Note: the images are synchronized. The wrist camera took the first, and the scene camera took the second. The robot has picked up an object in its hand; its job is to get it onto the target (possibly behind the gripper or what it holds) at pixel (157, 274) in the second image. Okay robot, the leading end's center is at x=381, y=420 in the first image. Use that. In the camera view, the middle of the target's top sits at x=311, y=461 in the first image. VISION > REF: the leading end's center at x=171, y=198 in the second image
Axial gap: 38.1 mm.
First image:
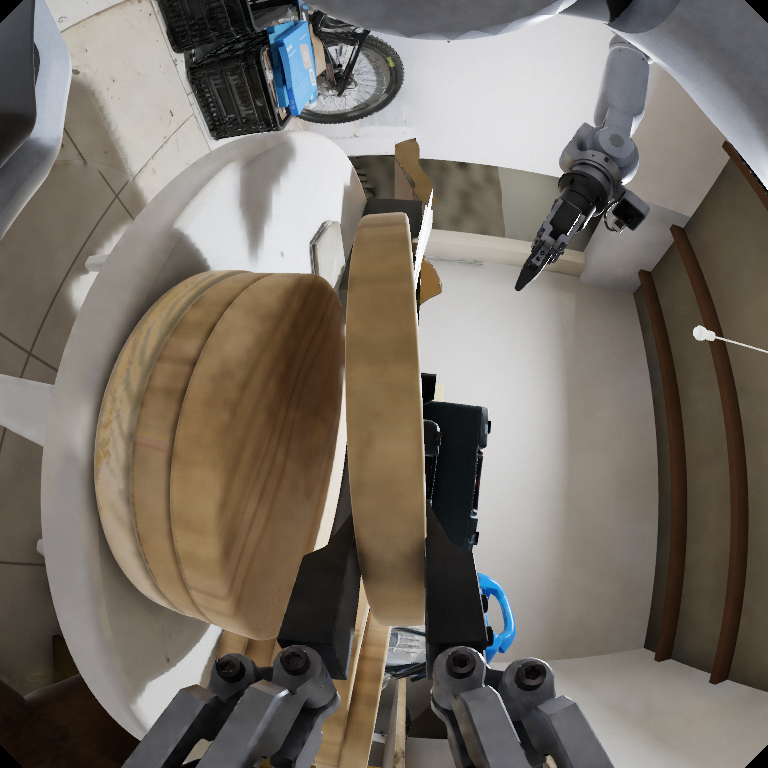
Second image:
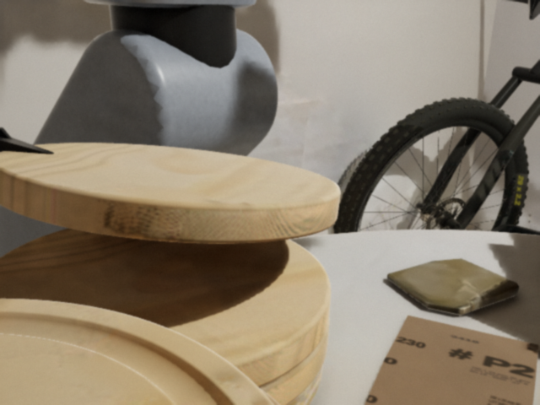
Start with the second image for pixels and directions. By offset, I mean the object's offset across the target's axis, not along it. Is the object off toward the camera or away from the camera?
away from the camera

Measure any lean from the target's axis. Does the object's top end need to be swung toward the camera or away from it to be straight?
The top end needs to be swung toward the camera.

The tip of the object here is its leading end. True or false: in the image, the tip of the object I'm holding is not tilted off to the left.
False
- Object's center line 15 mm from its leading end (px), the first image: x=410, y=418
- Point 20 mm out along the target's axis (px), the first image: x=345, y=466
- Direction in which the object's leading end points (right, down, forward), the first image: [-1.00, 0.05, 0.08]
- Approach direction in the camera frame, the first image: [-0.99, -0.11, 0.10]
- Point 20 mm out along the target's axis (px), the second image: x=157, y=243
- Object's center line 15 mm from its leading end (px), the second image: x=173, y=174
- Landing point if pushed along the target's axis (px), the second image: x=172, y=254
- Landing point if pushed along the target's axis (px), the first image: x=312, y=411
